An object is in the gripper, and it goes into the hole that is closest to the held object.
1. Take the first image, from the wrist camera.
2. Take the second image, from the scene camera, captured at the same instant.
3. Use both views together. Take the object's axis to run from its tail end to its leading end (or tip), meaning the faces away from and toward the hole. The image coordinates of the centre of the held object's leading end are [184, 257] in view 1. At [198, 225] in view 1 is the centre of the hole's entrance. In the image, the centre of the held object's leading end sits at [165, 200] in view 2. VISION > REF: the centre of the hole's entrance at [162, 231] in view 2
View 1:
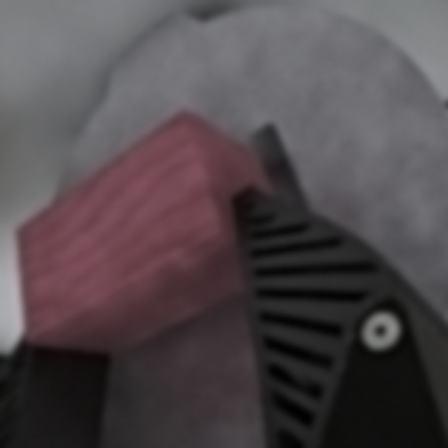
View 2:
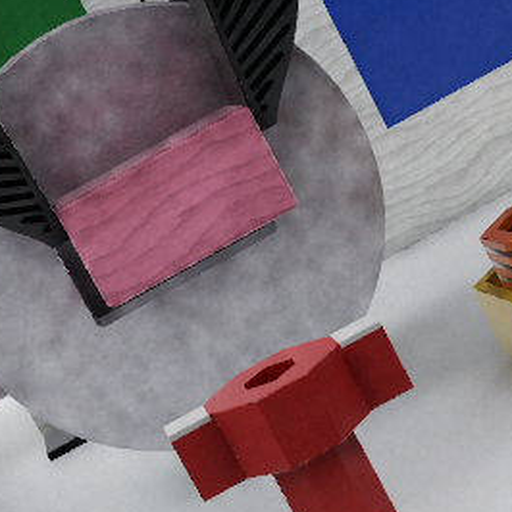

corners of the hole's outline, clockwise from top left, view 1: [109, 224], [272, 119], [317, 226], [128, 325]
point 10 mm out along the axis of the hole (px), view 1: [177, 216]
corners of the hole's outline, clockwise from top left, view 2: [45, 233], [227, 132], [279, 230], [99, 329]
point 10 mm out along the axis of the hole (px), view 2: [166, 234]
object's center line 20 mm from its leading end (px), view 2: [173, 204]
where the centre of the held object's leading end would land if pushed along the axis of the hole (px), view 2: [164, 199]
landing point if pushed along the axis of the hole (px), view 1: [191, 259]
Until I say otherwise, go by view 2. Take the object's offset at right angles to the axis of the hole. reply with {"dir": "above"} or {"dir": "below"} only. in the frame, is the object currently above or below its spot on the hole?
{"dir": "above"}
